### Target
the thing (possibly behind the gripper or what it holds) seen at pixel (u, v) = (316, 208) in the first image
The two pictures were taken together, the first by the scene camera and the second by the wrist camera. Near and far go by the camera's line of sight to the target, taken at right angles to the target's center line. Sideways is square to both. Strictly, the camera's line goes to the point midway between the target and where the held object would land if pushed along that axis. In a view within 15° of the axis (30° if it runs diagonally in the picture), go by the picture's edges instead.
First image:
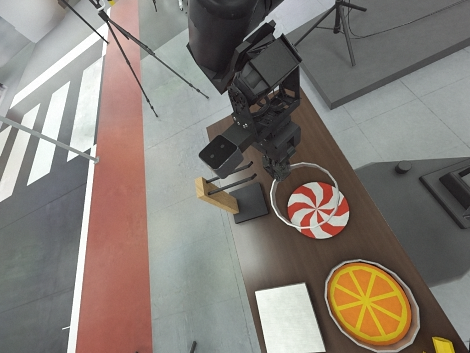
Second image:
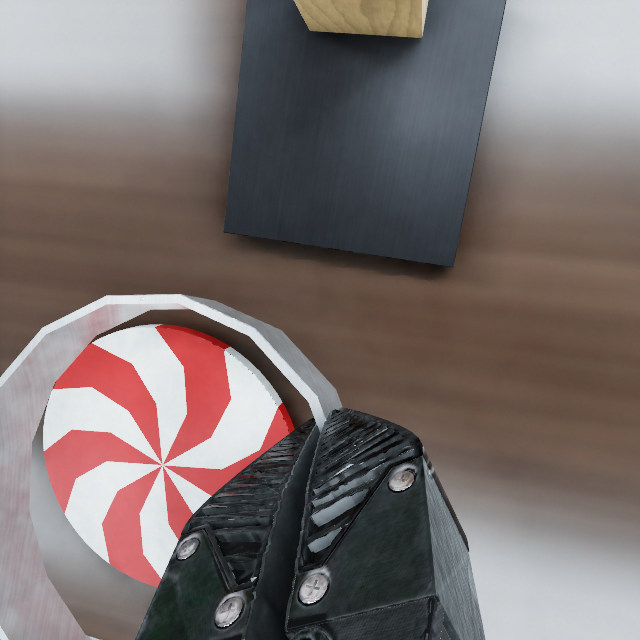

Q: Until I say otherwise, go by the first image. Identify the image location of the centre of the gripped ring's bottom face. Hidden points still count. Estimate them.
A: [304, 195]
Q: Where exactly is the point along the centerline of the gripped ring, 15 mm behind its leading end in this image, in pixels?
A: [302, 194]
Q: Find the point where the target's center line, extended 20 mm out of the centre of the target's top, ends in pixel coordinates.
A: [316, 207]
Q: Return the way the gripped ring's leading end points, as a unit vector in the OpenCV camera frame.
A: [0.53, 0.19, 0.82]
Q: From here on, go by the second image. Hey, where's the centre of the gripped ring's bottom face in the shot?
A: [177, 491]
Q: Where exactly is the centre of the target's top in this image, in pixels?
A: [162, 465]
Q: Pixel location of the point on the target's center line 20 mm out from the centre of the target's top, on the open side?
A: [137, 486]
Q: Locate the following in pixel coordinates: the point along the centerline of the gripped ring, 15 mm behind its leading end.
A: [152, 505]
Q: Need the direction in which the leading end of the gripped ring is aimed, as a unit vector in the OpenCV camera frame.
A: [0.26, 0.05, 0.96]
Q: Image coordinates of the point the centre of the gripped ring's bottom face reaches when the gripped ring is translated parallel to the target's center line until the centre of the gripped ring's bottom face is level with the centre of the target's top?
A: [222, 446]
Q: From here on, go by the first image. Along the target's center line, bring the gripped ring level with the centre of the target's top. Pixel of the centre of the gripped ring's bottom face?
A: [305, 199]
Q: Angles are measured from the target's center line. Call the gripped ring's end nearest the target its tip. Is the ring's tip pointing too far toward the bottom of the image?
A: No
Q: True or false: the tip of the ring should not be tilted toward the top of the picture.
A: True
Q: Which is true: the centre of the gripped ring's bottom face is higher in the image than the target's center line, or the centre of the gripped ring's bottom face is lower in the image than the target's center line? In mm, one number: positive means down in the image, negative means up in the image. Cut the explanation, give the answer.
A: -24.1
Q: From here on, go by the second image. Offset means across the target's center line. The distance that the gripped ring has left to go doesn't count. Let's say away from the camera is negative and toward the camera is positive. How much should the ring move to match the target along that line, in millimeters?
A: -30.5 mm
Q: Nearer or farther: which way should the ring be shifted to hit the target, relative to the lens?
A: Farther
